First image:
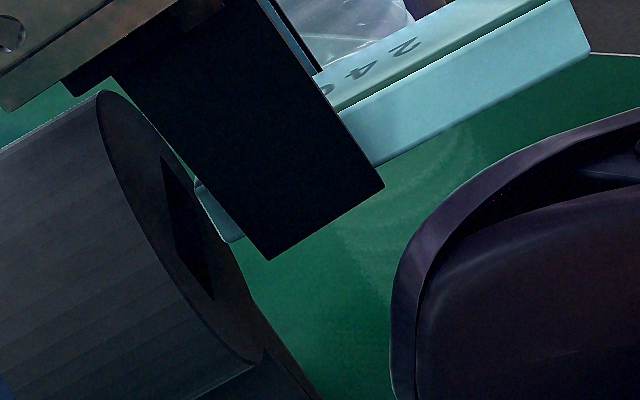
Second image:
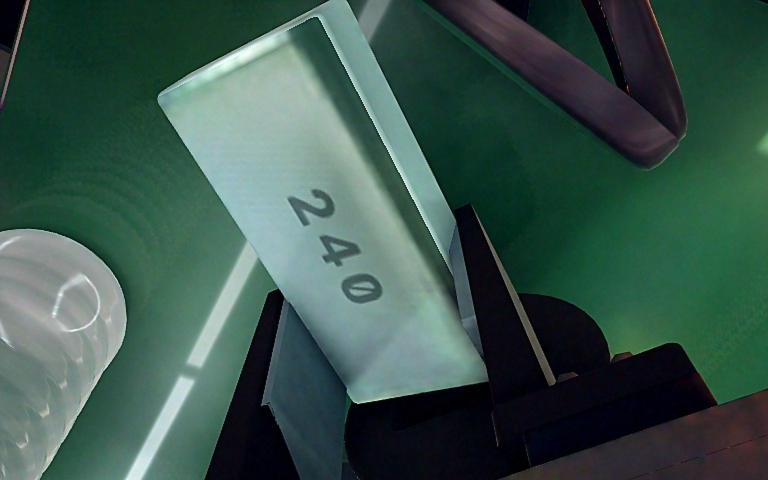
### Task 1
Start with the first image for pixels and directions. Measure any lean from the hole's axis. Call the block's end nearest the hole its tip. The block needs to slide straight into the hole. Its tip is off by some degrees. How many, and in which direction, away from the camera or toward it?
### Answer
2 degrees, toward the camera.
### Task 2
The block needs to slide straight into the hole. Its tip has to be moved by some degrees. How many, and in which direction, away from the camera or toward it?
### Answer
2 degrees, away from the camera.
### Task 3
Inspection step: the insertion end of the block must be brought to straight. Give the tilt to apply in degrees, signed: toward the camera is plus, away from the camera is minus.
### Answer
-2°
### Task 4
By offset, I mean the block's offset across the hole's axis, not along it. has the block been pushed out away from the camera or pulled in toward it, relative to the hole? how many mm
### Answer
pushed out away from the camera, 5 mm
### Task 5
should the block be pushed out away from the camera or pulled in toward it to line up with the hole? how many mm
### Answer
pulled in toward the camera, 5 mm
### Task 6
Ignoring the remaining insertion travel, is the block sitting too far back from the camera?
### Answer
Yes.
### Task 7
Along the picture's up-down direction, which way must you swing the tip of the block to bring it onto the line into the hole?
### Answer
Downward
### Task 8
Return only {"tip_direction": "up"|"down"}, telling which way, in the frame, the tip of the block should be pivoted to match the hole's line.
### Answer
{"tip_direction": "down"}
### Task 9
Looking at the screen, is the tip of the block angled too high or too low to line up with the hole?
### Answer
Too high
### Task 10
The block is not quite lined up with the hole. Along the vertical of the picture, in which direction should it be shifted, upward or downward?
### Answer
Downward
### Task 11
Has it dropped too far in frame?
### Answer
No
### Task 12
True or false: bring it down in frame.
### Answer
True
